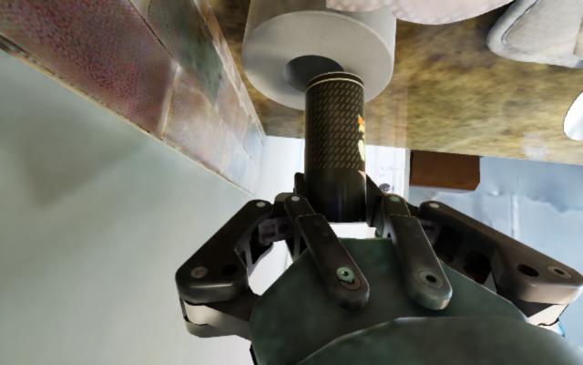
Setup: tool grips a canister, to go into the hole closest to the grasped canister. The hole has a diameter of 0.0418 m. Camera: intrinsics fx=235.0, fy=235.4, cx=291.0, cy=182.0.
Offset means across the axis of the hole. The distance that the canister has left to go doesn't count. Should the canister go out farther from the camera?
No
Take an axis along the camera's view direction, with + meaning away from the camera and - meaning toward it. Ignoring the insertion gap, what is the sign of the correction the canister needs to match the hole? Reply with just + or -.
-
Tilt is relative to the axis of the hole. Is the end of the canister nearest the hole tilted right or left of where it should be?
left
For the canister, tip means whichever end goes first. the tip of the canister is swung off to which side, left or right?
left
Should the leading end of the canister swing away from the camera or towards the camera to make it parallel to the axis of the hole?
Away
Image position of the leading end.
(333, 87)
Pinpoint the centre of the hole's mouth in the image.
(314, 77)
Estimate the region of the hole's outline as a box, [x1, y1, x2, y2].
[283, 55, 345, 94]
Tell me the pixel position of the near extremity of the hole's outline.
(315, 54)
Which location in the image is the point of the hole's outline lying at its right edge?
(345, 79)
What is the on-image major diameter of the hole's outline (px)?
62 px
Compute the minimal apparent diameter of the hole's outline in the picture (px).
39 px
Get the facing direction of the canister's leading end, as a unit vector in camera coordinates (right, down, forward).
[0.01, -0.99, 0.11]
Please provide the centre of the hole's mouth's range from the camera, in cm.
17.4 cm
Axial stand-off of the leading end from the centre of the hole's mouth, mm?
2.9 mm
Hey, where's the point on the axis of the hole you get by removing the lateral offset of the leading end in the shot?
(313, 81)
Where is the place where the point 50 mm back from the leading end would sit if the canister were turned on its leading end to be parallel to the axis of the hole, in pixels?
(326, 157)
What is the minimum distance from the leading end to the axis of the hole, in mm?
15.2 mm
